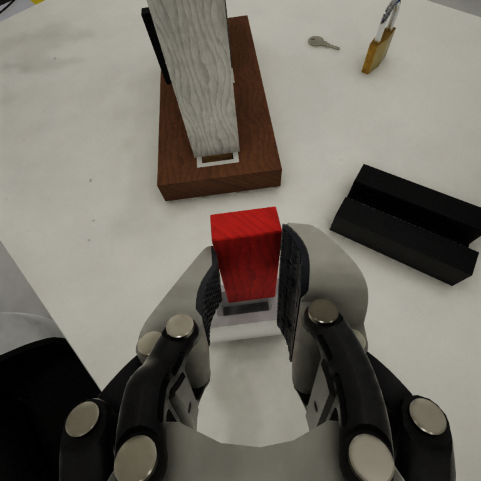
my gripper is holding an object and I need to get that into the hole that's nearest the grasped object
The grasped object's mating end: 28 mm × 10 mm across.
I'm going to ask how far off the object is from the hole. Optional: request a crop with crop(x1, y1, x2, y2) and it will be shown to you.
crop(180, 200, 320, 340)
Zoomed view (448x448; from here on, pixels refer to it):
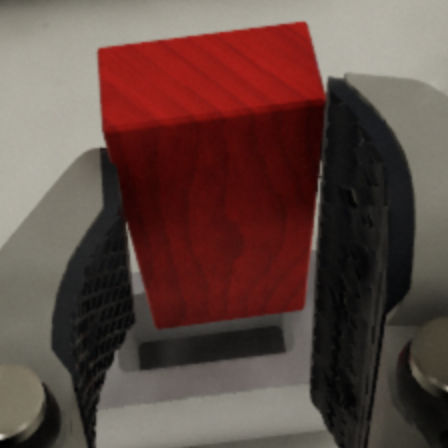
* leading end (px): (228, 308)
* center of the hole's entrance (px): (203, 323)
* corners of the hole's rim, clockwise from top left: (114, 297), (283, 275), (295, 351), (119, 373)
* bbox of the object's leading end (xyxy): [152, 286, 305, 332]
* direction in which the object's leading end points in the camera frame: [0.07, 0.60, 0.80]
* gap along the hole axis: 1 mm
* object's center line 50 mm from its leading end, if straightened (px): (214, 206)
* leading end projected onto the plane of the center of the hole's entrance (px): (228, 310)
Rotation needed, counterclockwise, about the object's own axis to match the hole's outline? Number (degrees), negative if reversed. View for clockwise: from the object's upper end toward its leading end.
-1
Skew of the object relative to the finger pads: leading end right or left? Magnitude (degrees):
right, 1 degree
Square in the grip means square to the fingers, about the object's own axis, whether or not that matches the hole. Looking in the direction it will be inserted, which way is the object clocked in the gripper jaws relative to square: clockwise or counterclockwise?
Counterclockwise
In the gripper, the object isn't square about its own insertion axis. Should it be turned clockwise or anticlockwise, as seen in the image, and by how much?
clockwise, 6°
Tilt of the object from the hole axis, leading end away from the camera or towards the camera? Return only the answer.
towards
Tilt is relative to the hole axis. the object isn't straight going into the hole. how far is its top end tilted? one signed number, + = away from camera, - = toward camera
+9°
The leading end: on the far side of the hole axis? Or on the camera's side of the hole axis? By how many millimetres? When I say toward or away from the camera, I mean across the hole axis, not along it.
far side, 2 mm
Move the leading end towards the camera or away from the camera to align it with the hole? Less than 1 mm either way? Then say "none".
towards
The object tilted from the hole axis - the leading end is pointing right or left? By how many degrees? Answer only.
left, 2 degrees
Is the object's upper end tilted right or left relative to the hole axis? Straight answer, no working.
right
